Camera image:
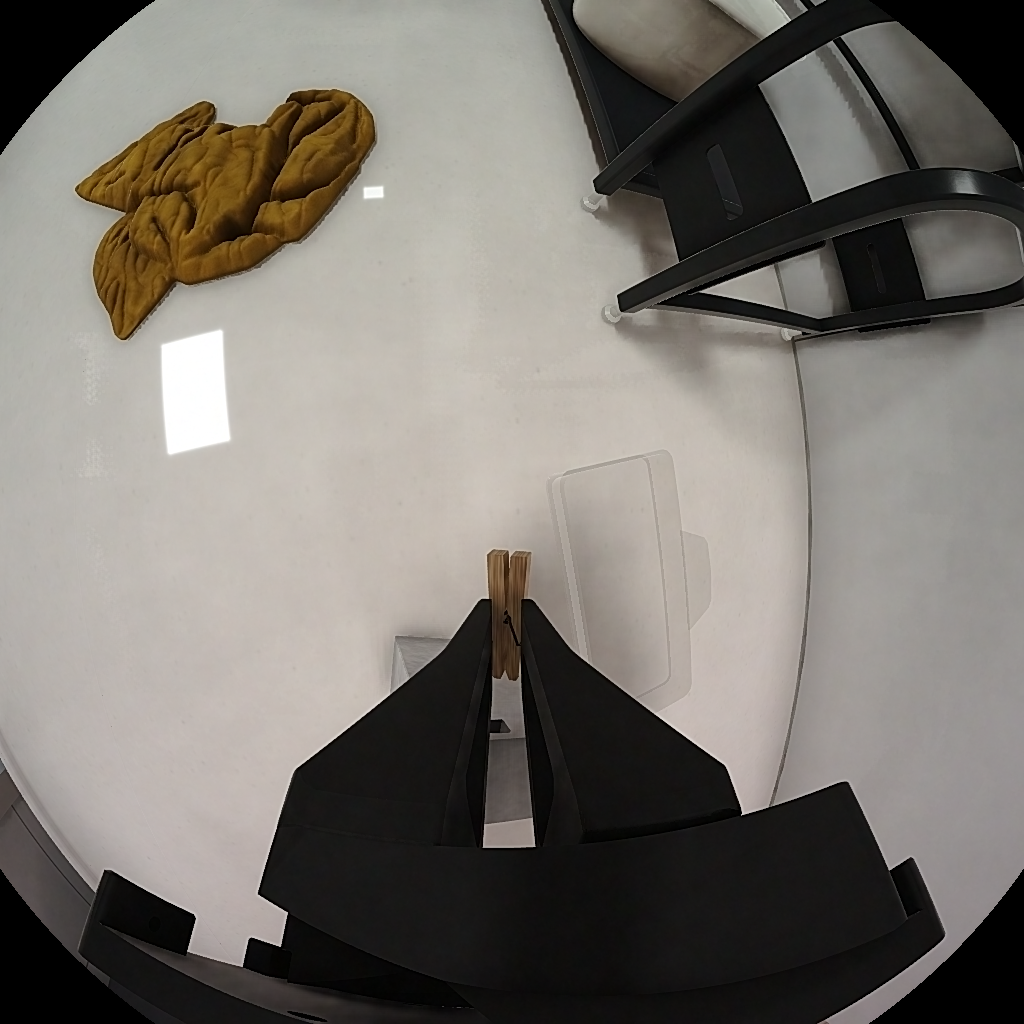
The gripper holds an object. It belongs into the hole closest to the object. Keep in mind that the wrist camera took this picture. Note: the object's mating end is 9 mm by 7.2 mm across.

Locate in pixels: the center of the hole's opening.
(491, 726)
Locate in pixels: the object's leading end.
(507, 674)
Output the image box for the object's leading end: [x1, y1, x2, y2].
[490, 667, 522, 681]
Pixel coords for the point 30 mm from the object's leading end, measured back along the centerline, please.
(509, 576)
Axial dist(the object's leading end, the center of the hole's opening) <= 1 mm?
no
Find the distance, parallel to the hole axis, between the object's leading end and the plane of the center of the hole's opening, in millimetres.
17 mm
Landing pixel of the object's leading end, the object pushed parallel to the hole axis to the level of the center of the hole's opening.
(498, 724)
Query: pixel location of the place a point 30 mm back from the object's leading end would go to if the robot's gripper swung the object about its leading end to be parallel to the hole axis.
(523, 575)
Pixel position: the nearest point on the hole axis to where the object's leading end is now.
(500, 675)
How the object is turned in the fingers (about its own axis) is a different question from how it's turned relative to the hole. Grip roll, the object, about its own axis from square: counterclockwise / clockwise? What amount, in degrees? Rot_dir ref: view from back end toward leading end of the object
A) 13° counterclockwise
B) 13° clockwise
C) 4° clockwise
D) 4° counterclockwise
B
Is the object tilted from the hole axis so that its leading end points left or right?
right
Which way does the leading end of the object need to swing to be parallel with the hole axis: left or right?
left
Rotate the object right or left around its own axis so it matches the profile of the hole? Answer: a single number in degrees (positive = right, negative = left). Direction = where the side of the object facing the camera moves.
33
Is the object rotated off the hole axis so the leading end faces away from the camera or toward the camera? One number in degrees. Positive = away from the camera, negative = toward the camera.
7
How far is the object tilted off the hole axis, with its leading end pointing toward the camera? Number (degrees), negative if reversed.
-7
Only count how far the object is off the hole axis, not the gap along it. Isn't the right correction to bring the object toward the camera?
Yes
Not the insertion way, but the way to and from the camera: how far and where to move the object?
2 mm closer to the camera
